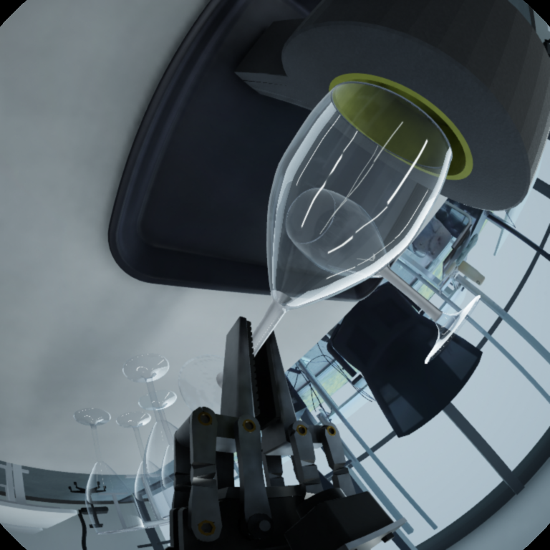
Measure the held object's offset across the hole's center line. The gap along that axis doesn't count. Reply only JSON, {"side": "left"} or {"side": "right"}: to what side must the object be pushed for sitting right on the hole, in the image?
{"side": "right"}
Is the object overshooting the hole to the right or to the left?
left
